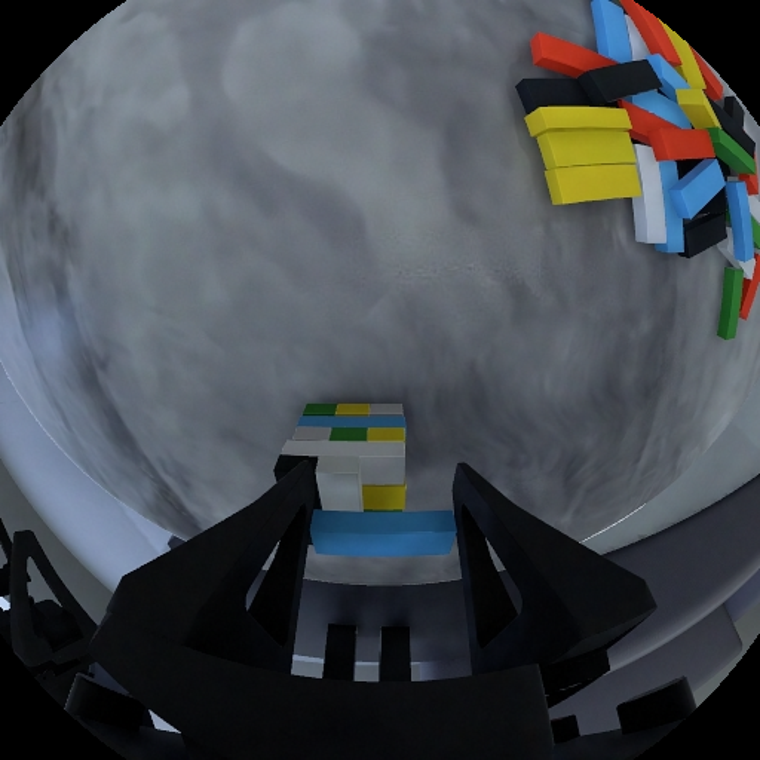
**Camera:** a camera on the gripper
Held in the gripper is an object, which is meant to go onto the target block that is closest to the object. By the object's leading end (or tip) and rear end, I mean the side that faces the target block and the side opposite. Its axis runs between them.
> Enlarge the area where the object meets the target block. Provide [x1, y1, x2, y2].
[290, 400, 490, 600]
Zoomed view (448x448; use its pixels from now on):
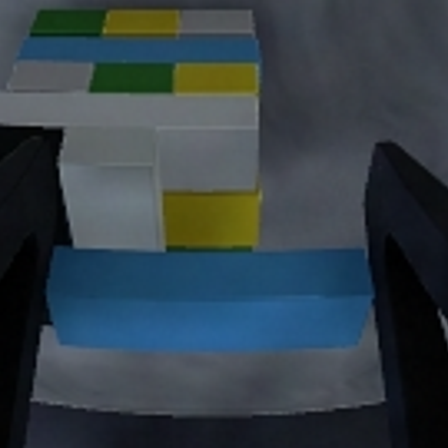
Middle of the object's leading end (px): (209, 279)
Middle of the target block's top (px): (211, 222)
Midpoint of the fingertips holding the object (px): (211, 171)
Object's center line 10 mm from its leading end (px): (209, 327)
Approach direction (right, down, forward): [0.02, -0.45, 0.89]
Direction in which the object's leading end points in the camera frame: [0.00, -0.45, 0.89]
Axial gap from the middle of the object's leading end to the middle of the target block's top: 21 mm
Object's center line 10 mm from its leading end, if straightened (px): (208, 327)
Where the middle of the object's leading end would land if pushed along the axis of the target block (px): (210, 194)
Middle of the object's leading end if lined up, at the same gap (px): (211, 305)
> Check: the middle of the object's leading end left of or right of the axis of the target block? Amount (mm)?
0 mm
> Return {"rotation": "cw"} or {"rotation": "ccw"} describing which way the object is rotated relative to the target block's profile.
{"rotation": "cw"}
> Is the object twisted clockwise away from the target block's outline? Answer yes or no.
Yes
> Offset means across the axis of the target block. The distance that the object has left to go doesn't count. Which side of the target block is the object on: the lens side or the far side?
the lens side
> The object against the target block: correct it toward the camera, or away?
away
